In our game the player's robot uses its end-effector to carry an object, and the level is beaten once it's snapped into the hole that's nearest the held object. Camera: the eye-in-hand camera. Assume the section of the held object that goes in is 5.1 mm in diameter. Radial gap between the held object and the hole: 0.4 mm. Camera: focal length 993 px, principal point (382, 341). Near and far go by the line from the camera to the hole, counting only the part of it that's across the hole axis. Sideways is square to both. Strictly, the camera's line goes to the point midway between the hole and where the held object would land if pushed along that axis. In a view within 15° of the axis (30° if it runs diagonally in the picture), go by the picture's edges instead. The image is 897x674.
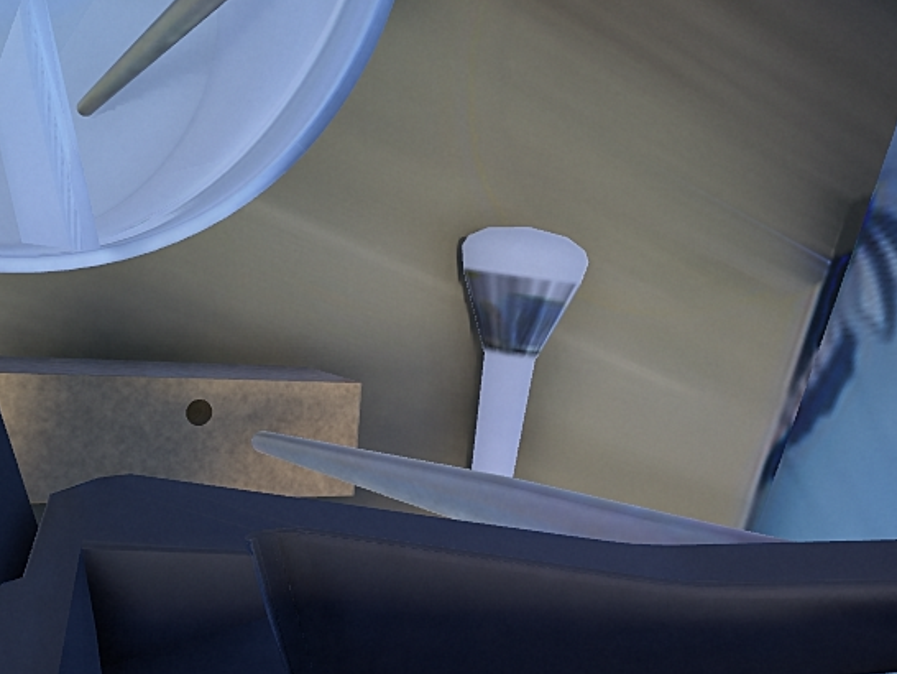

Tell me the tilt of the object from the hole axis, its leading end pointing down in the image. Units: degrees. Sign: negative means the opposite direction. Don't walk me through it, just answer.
6
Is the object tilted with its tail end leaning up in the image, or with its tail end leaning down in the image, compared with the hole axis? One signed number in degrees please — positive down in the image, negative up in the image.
-6
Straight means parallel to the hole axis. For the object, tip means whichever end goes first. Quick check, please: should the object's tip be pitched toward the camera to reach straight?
No
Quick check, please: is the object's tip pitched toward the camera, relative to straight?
Yes
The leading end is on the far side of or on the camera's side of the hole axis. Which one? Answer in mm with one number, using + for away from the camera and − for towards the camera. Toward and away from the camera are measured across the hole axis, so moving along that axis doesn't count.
3.0
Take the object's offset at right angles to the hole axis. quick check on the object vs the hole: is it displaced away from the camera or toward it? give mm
away from the camera, 3.0 mm
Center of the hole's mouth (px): (199, 412)
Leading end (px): (258, 440)
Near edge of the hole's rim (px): (187, 406)
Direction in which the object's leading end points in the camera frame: [-0.54, -0.03, 0.84]
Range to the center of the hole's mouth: 22.0 cm
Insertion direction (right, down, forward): [-0.42, -0.07, 0.91]
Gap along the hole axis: 33.0 mm
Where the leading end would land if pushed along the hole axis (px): (212, 415)
